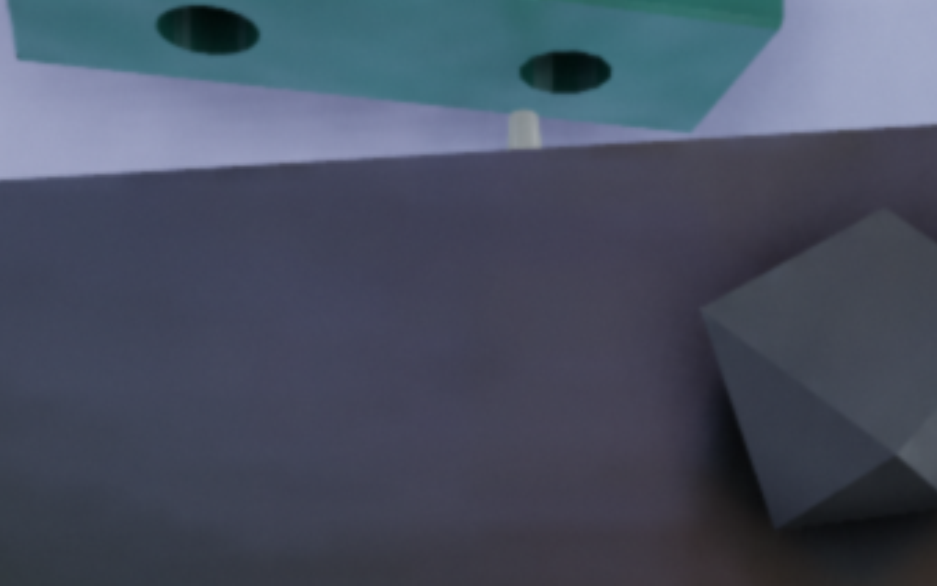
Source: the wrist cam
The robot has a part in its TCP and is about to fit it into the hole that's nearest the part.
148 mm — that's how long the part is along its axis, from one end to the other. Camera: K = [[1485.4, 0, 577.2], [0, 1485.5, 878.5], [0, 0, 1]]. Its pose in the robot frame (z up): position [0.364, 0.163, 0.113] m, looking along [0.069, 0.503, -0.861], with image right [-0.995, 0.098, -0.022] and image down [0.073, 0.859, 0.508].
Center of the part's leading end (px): [523, 117]
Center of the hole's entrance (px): [565, 72]
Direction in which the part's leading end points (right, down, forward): [-0.04, -1.00, 0.02]
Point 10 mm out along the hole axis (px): [567, 221]
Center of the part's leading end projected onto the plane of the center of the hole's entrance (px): [522, 73]
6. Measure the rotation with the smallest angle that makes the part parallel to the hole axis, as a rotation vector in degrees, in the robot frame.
[-5, 1, -2]
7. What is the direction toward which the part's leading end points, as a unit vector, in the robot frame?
[-0.03, -0.85, -0.52]
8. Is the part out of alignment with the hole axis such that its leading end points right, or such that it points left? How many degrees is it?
Left, 2°
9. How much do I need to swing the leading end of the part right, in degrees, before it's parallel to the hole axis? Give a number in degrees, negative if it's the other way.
2
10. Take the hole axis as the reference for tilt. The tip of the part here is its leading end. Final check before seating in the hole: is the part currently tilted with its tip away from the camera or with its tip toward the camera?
It is tilted with its tip 6° away from the camera.
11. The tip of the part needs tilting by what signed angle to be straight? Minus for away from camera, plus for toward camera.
+6°
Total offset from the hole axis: 3.0 mm
